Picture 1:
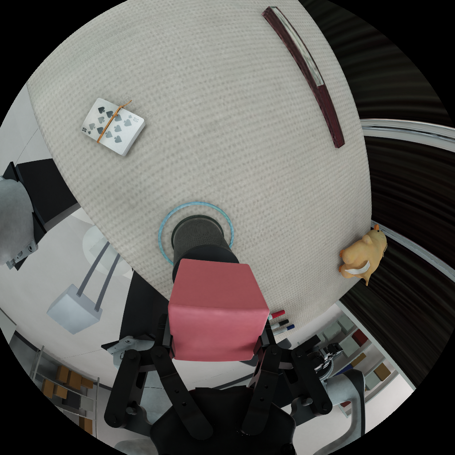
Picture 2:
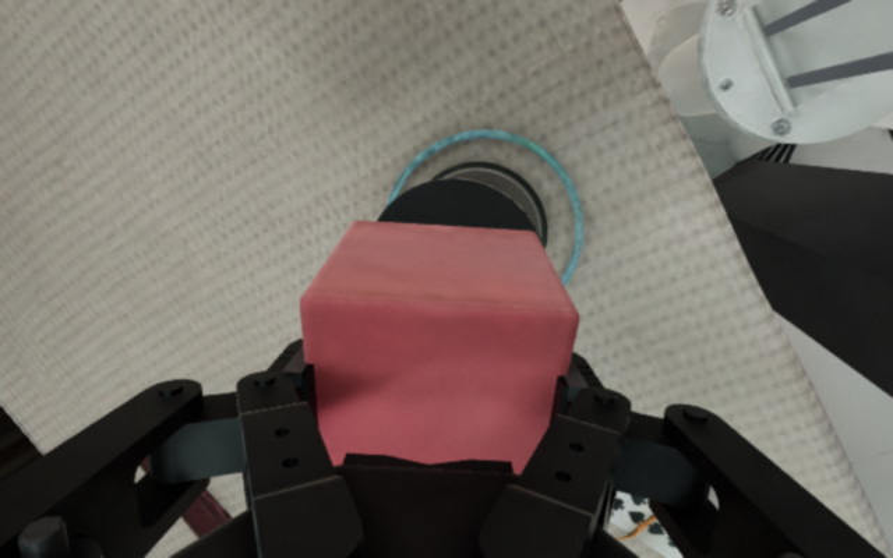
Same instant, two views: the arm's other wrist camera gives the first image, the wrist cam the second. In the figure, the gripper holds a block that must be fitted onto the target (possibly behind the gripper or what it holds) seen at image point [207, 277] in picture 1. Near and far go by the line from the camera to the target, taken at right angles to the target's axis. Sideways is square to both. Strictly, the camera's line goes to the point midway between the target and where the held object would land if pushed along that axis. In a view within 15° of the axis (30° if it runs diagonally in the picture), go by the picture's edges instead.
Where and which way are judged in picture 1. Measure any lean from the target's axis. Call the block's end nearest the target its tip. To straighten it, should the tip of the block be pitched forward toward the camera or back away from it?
The tip should be pitched forward toward the camera.
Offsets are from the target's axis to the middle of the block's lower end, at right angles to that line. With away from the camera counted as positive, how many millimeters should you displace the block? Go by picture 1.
5.6 mm
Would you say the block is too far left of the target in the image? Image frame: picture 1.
No
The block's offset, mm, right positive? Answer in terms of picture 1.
2.3 mm
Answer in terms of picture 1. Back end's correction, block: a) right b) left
a
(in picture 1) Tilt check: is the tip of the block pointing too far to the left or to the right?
right
